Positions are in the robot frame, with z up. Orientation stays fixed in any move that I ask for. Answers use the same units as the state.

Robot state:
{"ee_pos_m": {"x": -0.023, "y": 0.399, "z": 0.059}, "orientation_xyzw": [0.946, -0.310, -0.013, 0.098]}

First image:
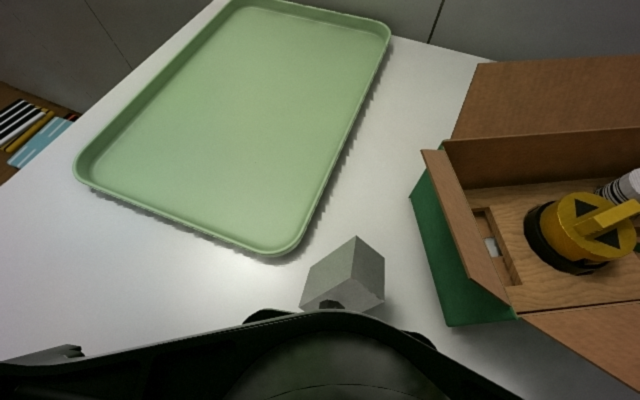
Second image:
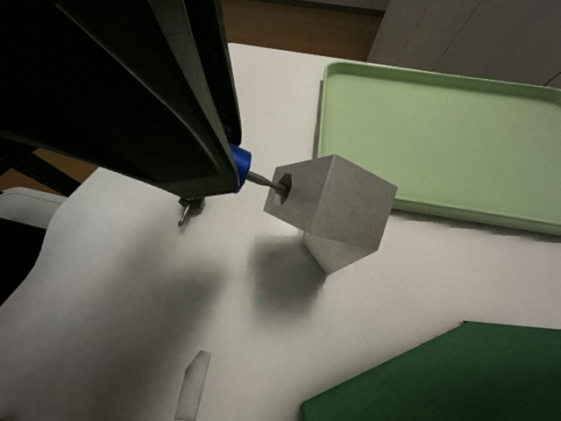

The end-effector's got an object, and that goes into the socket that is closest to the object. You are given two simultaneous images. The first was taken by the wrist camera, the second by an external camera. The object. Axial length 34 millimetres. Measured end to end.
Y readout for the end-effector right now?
0.399 m
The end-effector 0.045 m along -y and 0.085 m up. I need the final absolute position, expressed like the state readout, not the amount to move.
{"x": -0.023, "y": 0.354, "z": 0.144}
